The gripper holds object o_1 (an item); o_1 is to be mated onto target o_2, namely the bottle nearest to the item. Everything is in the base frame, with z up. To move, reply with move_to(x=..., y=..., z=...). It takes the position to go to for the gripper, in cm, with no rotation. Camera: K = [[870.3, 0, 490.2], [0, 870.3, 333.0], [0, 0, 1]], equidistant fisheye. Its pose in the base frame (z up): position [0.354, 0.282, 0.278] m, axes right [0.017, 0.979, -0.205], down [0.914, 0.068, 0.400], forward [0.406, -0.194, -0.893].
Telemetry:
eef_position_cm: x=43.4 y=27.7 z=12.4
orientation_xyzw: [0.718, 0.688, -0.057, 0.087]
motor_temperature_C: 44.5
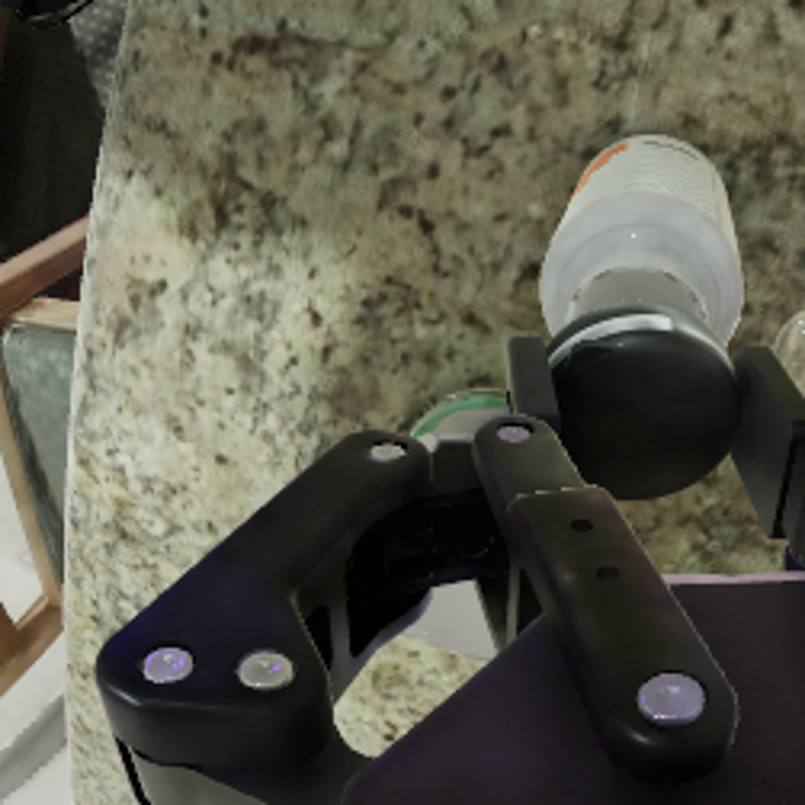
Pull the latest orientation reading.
[0.718, 0.688, -0.057, 0.087]
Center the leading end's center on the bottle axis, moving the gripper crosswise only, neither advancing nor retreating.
move_to(x=43.1, y=27.7, z=12.4)
